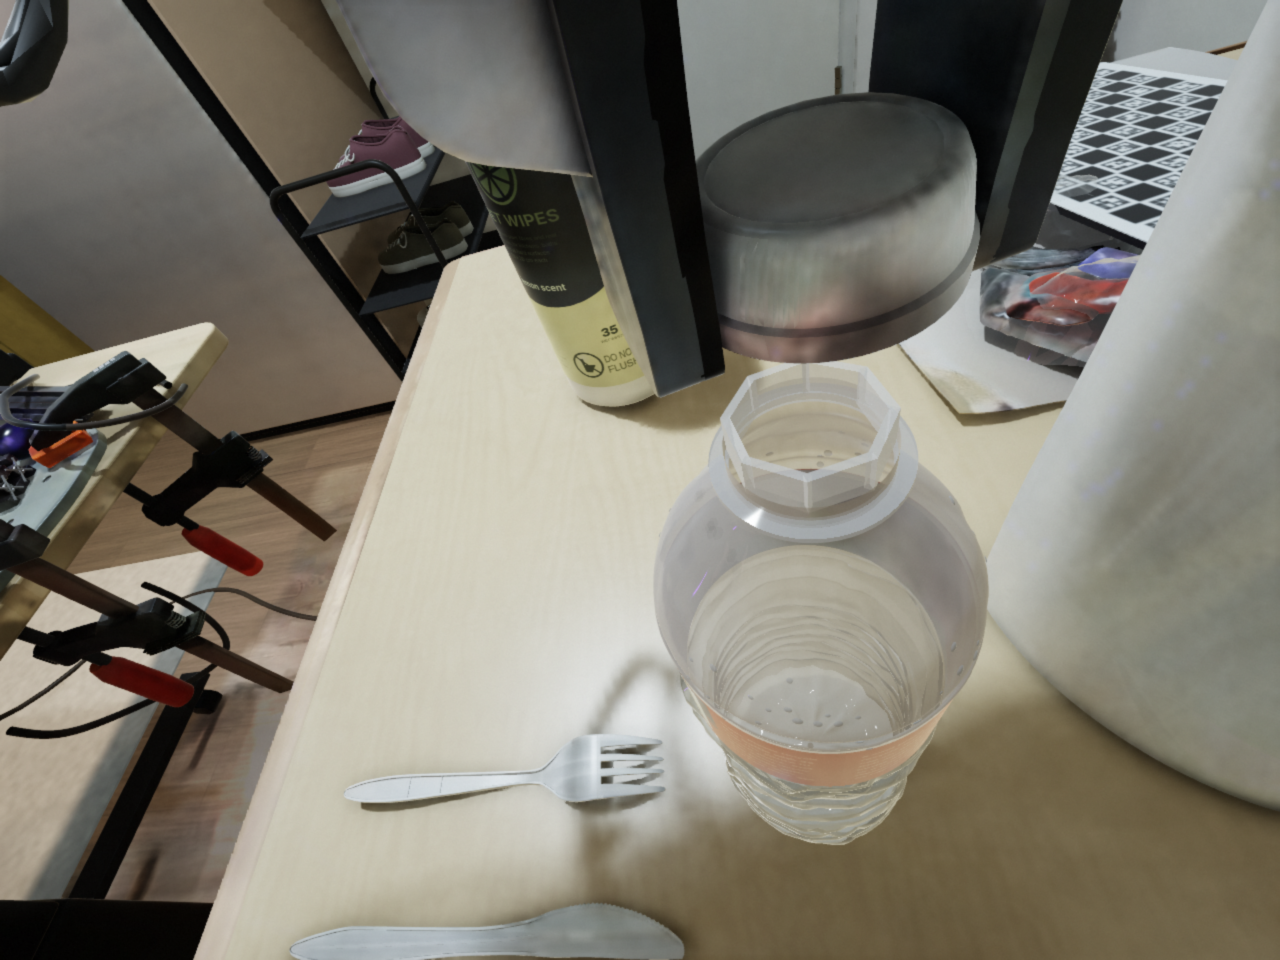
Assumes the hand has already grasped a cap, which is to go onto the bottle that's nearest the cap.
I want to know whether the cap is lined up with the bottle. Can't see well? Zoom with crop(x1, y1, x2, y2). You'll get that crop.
crop(530, 10, 1150, 630)
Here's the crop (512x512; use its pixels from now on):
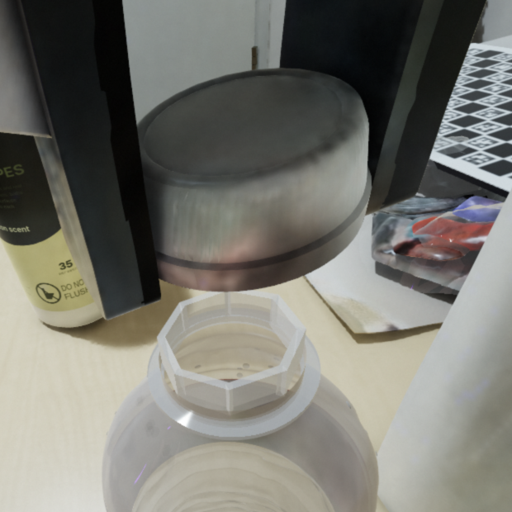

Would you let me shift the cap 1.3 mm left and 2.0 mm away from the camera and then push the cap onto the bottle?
Yes. It's already straight, so go ahead.

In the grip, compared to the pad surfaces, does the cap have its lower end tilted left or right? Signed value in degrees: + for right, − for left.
1

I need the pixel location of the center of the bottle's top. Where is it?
(228, 332)

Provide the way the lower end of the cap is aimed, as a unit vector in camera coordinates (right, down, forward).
[0.24, 0.58, 0.78]

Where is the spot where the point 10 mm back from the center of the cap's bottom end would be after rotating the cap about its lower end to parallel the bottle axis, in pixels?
(235, 131)

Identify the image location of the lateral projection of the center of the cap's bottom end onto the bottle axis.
(225, 204)

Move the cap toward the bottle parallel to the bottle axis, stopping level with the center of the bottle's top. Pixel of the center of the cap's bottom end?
(236, 340)
